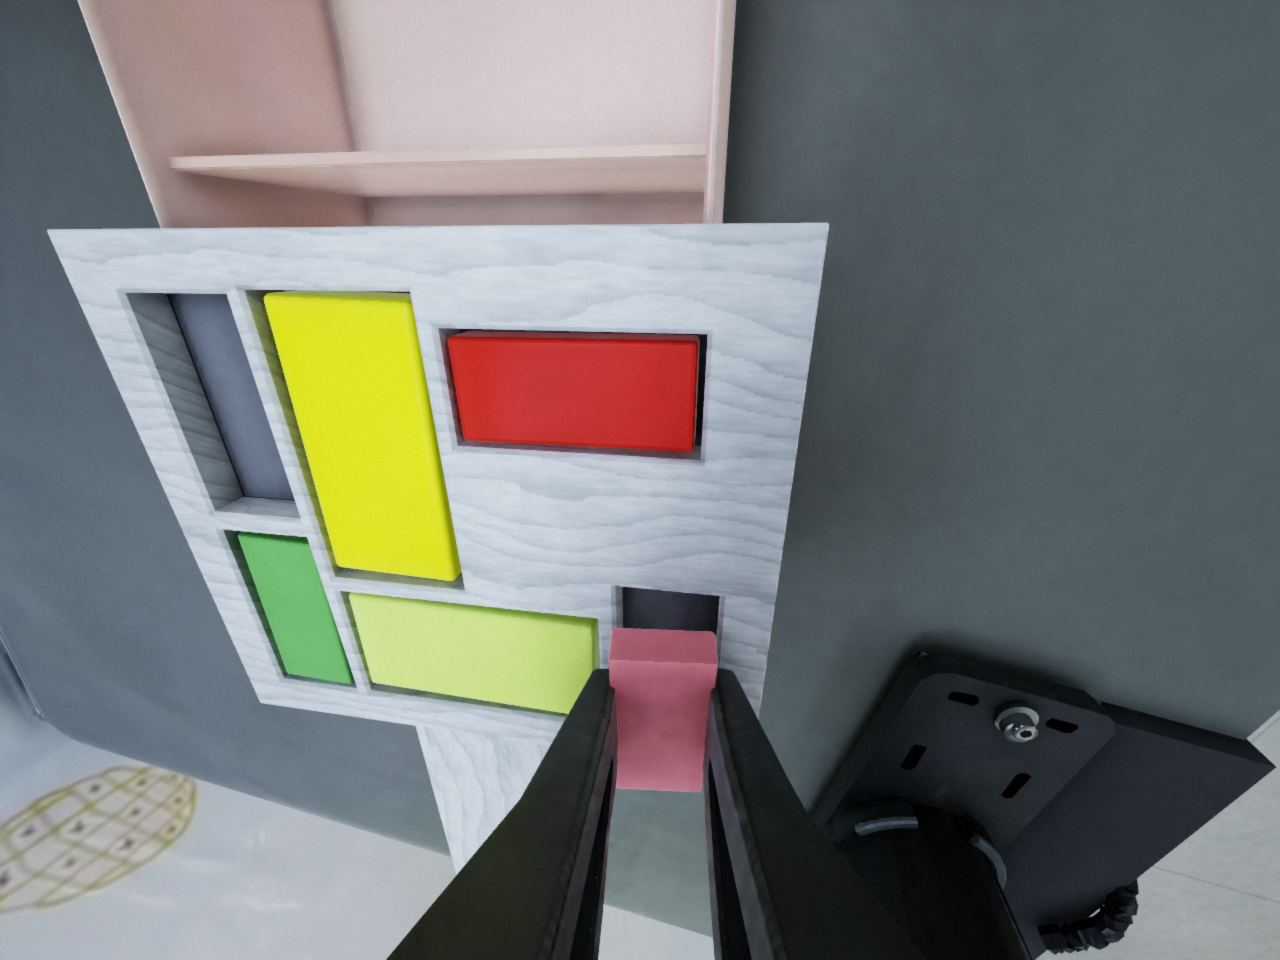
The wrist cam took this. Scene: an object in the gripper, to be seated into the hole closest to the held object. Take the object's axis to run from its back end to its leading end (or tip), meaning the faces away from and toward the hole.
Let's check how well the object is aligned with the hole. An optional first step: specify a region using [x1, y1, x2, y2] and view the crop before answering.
[540, 530, 850, 840]
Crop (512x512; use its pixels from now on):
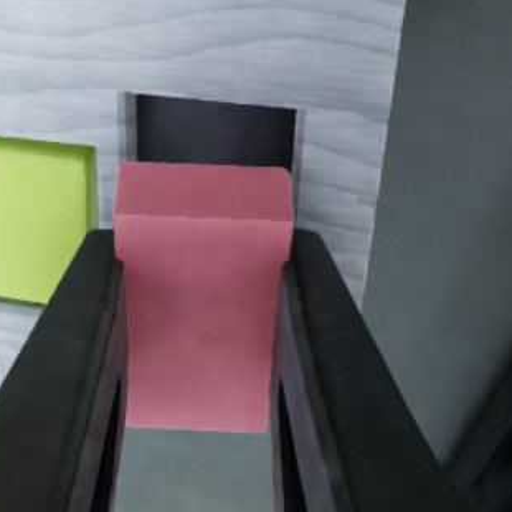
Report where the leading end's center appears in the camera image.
(199, 280)
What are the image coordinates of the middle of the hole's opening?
(206, 243)
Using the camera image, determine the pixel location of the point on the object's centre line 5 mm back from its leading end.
(198, 317)
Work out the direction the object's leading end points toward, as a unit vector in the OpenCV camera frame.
[0.05, -0.53, 0.85]
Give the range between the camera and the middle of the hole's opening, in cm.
11.6 cm
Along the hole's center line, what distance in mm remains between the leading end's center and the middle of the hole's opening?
6.0 mm
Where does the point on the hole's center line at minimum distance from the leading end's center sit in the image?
(200, 280)
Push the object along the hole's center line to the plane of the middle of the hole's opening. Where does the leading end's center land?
(204, 242)
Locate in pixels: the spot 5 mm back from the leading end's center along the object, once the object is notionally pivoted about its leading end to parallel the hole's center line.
(194, 313)
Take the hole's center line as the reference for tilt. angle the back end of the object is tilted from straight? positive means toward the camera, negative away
-6.4°
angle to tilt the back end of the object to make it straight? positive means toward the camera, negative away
+6.4°
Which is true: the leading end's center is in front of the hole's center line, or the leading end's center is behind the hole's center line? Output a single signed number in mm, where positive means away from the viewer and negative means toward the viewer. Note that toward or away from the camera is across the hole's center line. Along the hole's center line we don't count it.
-0.1
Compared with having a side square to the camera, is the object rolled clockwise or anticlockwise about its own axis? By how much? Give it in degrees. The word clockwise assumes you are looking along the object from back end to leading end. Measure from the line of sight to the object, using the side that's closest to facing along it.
Clockwise, 0.9 deg
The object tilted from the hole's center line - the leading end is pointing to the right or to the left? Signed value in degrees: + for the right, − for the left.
-6.8
